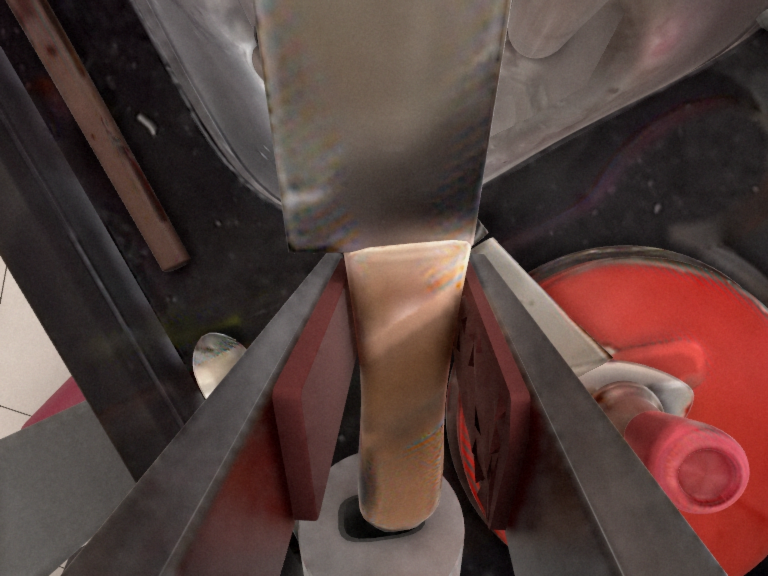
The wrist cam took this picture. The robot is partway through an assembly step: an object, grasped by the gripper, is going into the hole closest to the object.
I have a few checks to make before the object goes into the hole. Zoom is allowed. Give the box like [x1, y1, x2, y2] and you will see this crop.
[220, 146, 650, 576]
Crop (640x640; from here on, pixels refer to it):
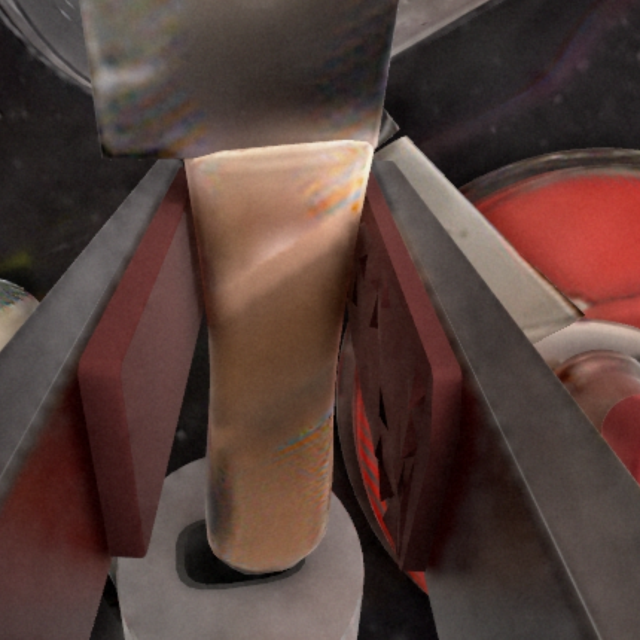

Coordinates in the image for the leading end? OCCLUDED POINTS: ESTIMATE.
x=264, y=544

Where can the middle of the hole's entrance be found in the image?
x=240, y=547

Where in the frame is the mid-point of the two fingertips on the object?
x=273, y=232

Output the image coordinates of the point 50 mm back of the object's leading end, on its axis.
x=267, y=432

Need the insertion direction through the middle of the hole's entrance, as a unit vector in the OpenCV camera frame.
[0.01, 0.92, 0.39]

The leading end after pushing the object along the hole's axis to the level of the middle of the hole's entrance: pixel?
x=264, y=559

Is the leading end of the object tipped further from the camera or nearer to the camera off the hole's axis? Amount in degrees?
further, 14°

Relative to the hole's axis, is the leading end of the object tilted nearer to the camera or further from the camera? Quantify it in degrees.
further, 14°

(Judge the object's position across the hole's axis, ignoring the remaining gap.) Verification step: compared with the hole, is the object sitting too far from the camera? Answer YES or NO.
NO

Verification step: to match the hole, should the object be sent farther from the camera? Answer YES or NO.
YES
